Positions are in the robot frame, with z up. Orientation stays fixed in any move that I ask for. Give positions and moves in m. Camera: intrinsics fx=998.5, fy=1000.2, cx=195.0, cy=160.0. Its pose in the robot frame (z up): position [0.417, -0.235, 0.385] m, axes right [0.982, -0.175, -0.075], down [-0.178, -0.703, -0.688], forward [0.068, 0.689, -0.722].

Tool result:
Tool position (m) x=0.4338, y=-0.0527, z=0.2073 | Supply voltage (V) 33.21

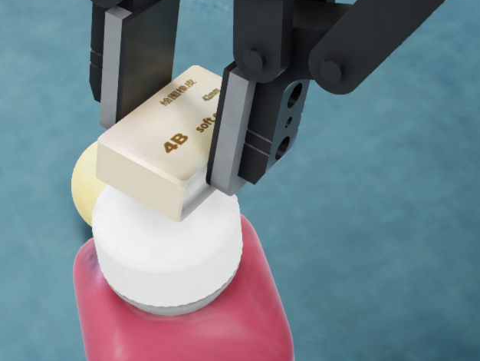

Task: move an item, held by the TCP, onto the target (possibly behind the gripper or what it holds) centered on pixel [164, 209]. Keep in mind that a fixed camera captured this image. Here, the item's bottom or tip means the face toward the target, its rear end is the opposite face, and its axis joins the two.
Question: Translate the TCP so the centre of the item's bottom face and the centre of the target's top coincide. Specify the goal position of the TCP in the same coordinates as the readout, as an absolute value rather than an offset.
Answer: x=0.4262, y=-0.0597, z=0.1963
